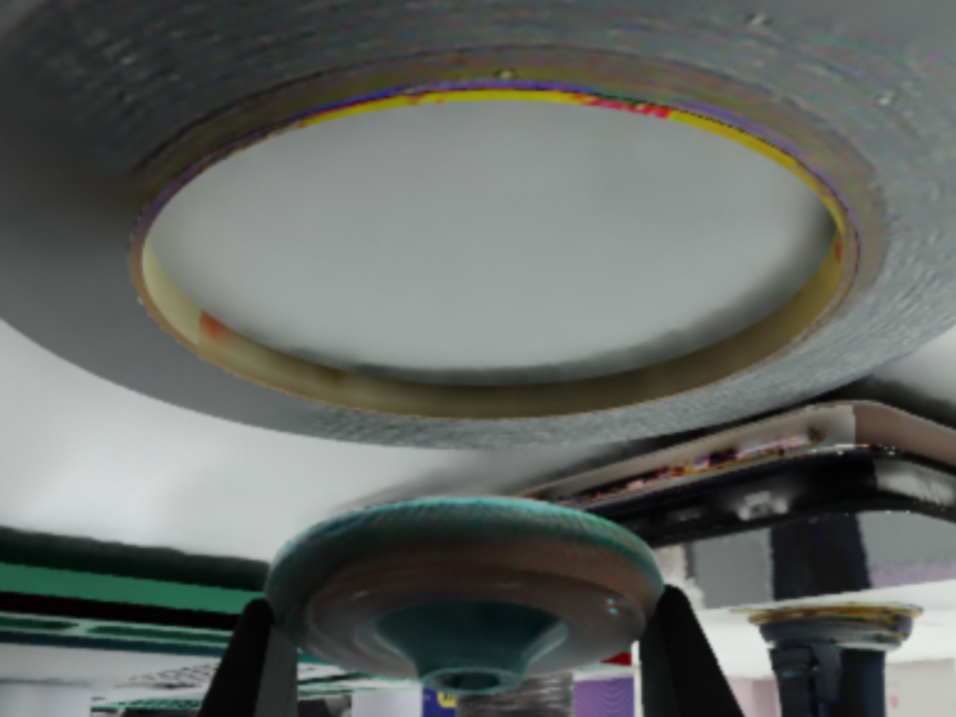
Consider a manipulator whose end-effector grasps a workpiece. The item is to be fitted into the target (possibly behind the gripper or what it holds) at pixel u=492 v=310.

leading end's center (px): (464, 563)
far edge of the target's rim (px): (489, 419)
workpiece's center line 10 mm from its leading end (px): (465, 650)
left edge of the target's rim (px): (157, 311)
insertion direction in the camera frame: [-0.01, -0.95, 0.31]
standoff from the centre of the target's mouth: 29.6 mm
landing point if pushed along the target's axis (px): (464, 324)
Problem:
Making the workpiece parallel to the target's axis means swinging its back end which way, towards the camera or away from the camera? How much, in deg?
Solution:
11 deg away
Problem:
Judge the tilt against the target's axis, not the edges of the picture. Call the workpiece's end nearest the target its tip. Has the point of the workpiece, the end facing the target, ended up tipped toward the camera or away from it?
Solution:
Away from it
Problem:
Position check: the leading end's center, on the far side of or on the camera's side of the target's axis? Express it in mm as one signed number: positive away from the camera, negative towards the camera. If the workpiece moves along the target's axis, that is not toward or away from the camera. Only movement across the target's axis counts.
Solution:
4.2
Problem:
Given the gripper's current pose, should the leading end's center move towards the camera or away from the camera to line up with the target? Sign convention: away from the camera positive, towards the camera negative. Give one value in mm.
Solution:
-4.2
